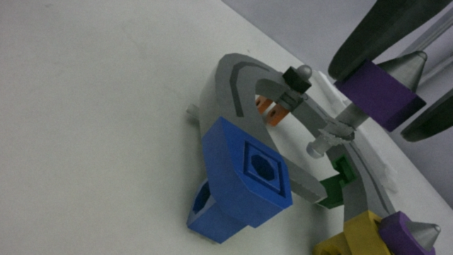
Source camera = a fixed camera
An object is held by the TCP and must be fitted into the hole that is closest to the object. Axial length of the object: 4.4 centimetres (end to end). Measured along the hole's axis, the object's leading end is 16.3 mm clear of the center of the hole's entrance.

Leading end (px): [311, 154]
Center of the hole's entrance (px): [264, 166]
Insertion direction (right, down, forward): [-0.57, 0.64, 0.51]
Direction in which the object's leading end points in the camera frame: [-0.55, 0.70, 0.46]
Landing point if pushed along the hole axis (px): [280, 177]
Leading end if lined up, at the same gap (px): [293, 141]

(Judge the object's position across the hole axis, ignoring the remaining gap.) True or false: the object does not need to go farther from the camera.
True

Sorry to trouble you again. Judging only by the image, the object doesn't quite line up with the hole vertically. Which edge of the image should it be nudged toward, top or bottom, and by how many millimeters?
Top, 7 mm

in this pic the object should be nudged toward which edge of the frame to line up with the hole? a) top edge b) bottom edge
a

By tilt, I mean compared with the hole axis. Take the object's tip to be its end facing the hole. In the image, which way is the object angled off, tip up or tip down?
Tip down

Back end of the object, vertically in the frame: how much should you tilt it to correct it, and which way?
4°, down

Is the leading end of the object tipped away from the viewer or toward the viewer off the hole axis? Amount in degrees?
2 degrees toward

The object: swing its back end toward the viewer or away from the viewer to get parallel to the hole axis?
Toward
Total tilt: 4 degrees
